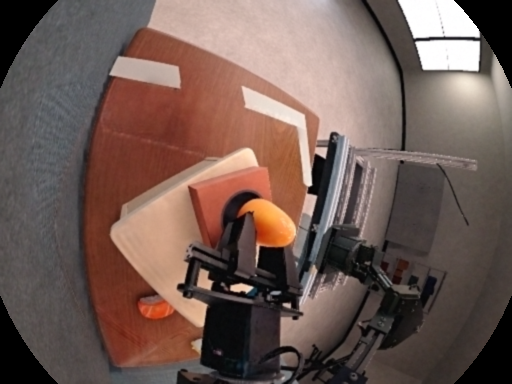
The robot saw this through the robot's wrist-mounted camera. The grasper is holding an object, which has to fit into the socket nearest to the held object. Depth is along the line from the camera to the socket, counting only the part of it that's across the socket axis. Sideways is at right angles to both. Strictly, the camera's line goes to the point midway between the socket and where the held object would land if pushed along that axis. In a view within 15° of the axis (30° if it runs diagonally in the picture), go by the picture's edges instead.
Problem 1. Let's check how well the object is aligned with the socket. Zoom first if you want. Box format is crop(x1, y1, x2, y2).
crop(200, 140, 340, 280)
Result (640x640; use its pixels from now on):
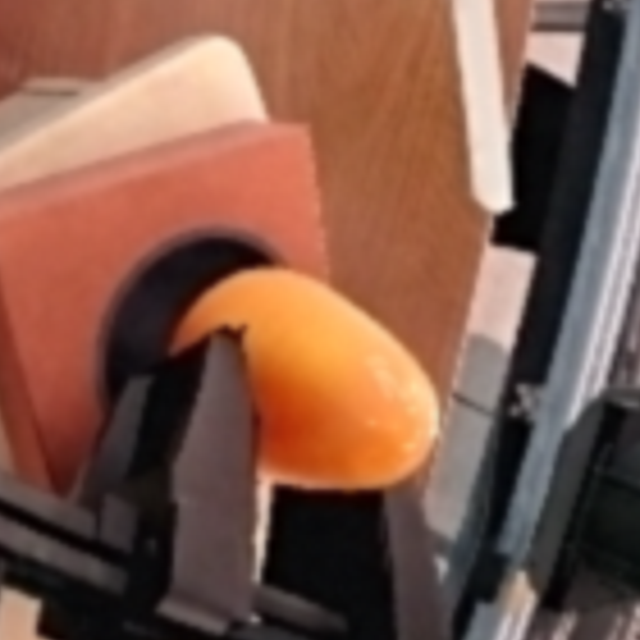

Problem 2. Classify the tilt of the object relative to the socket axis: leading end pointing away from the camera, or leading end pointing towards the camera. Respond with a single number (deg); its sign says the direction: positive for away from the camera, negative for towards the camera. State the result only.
9

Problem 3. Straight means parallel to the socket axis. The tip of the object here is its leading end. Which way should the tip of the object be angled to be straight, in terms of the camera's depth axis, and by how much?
Toward the camera, 9°

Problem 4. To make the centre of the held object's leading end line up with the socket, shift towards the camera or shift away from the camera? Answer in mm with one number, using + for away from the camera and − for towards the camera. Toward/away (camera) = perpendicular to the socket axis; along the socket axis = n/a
-7

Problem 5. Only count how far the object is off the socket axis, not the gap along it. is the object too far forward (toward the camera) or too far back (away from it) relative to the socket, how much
too far back, 7 mm

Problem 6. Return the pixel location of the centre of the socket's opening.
(207, 351)

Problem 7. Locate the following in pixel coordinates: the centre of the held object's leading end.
(256, 368)

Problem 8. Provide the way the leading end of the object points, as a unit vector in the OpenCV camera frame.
[-0.49, -0.09, 0.87]

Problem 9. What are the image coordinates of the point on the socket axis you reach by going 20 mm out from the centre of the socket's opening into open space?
(275, 383)

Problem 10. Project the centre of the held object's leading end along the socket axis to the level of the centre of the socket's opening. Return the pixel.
(236, 358)
